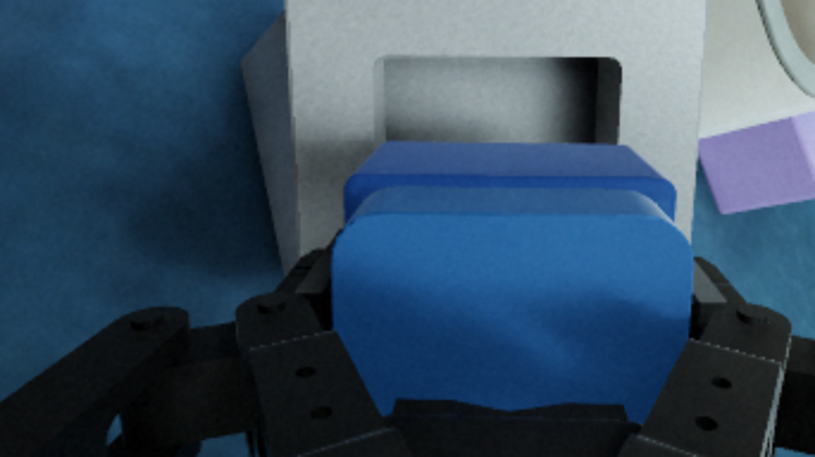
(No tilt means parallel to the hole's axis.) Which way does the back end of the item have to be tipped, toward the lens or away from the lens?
Away from the lens

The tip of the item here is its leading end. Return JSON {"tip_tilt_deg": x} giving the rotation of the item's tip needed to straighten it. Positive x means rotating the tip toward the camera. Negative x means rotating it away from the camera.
{"tip_tilt_deg": 2}

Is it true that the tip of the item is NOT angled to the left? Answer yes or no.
yes

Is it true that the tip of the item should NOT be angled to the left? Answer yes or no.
no

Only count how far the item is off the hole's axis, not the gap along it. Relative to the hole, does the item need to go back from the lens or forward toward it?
Forward toward the lens, 18.4 mm.
